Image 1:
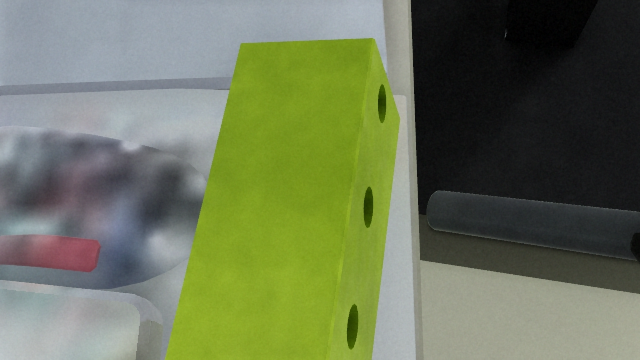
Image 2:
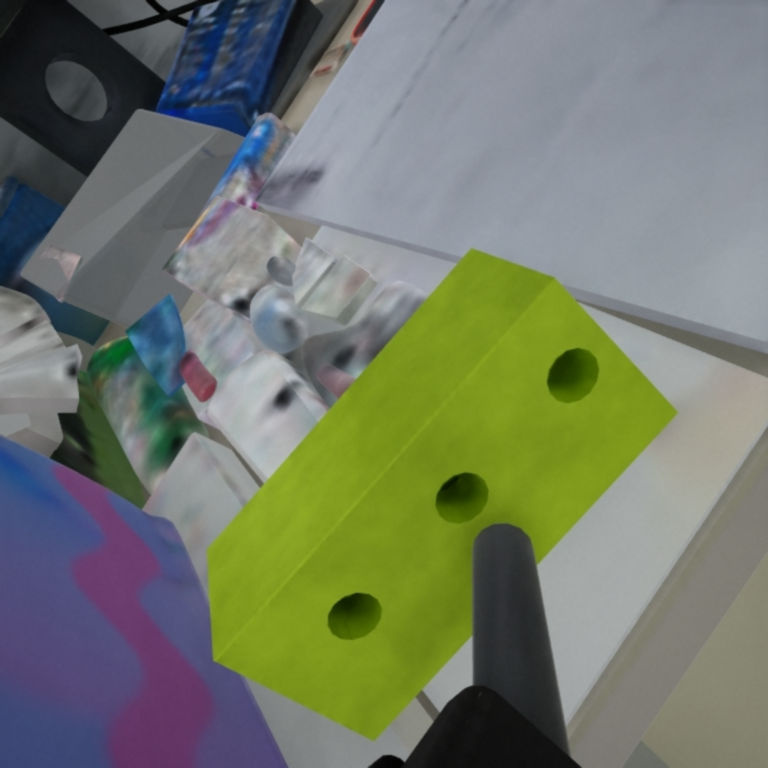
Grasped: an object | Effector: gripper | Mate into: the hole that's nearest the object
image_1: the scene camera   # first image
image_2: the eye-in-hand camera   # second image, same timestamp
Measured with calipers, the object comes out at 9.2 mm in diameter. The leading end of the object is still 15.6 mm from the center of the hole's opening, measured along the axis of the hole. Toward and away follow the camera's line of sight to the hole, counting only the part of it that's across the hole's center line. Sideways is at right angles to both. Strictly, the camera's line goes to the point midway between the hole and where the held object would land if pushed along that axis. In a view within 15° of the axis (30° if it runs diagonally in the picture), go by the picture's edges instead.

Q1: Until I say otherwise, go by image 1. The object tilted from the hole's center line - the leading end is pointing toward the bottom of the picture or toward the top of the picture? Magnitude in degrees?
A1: up, 4°

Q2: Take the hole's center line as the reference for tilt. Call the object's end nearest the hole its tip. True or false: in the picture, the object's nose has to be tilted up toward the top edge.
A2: False

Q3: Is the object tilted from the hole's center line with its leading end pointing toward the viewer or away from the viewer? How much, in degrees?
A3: away, 23°

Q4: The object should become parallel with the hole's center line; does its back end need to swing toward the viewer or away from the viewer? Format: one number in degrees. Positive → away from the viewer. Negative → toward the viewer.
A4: +23

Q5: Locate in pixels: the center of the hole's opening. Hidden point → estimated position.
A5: (368, 207)

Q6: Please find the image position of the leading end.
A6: (435, 209)

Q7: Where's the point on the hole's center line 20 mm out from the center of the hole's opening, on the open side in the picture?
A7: (454, 210)

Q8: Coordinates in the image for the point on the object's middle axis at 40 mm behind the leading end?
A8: (619, 233)

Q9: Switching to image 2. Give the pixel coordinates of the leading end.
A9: (502, 547)

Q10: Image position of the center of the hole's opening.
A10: (462, 498)

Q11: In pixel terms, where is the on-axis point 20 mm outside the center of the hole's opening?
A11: (514, 564)

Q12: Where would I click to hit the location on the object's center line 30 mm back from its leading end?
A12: (515, 687)

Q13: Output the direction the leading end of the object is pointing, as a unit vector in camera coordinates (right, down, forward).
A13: [0.12, -0.27, 0.96]

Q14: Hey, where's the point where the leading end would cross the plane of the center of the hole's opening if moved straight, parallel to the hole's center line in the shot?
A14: (463, 498)

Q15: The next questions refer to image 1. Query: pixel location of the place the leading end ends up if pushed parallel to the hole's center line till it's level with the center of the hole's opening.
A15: (368, 207)
